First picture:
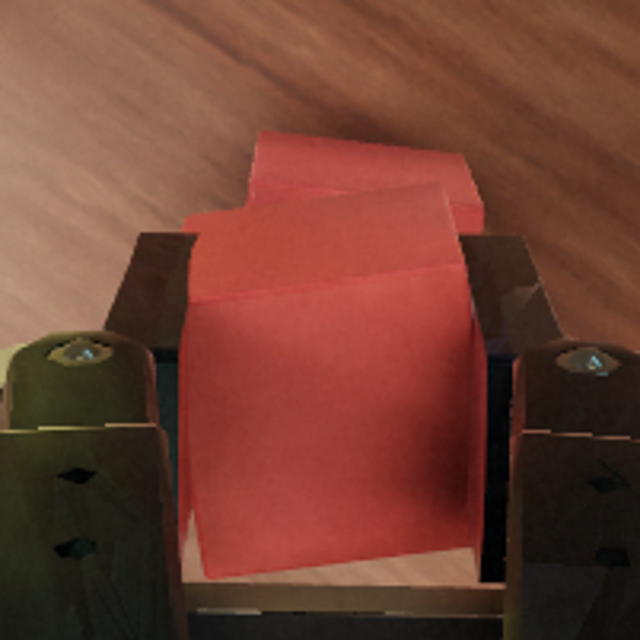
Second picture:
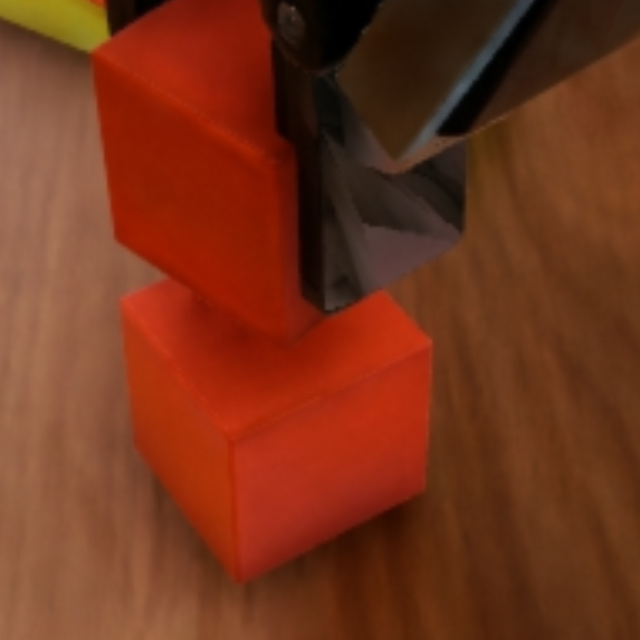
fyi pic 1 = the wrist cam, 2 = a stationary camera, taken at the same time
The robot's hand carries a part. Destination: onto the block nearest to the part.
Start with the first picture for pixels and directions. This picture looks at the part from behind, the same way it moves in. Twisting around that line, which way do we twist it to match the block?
Clockwise.

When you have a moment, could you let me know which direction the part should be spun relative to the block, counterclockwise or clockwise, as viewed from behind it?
Clockwise

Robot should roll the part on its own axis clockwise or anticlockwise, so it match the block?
clockwise

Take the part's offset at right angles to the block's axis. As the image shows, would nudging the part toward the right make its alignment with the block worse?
No

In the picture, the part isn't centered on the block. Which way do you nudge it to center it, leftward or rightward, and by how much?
Rightward, 2.4 mm

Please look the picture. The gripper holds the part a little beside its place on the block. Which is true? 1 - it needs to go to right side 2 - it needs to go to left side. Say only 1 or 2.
1

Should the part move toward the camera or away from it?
away

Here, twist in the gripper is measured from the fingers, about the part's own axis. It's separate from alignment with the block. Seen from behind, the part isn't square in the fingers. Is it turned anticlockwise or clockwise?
anticlockwise

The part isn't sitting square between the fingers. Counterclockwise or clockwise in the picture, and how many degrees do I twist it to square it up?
Clockwise, 8.9°
